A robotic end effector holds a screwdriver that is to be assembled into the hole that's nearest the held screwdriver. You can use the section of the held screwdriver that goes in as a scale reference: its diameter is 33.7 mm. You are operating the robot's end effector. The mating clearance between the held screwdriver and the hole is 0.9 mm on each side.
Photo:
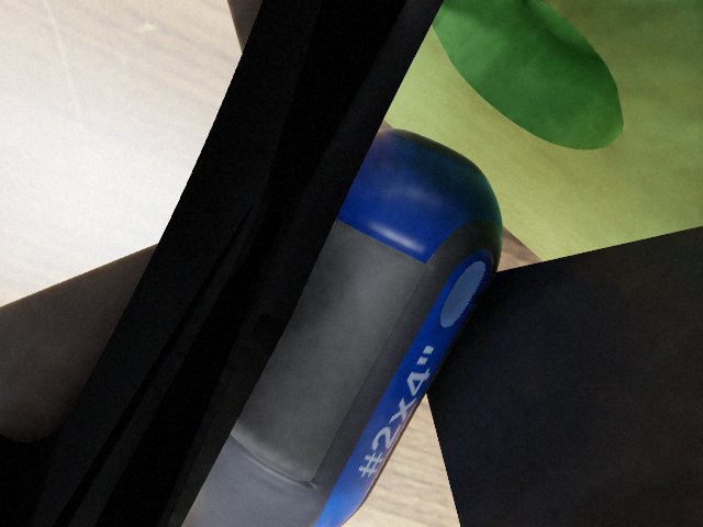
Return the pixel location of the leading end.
[441, 145]
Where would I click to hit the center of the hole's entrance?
[517, 70]
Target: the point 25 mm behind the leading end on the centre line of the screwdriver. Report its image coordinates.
[369, 282]
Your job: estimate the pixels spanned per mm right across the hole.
6.6
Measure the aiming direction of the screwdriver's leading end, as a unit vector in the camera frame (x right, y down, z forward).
[0.45, -0.88, -0.18]
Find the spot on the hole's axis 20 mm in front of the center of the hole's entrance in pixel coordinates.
[431, 170]
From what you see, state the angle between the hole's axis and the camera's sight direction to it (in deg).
65
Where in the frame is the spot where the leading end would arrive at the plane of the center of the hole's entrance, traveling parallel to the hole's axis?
[507, 69]
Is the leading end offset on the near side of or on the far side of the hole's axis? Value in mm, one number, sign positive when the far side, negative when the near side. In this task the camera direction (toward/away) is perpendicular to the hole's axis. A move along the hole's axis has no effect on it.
2.2
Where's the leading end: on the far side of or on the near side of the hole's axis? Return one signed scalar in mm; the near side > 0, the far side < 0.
-2.2
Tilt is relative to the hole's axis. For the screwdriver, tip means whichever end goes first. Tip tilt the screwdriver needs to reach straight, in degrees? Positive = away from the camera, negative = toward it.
+9°
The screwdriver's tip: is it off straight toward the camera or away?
Toward, by 9°.
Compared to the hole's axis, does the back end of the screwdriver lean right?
yes
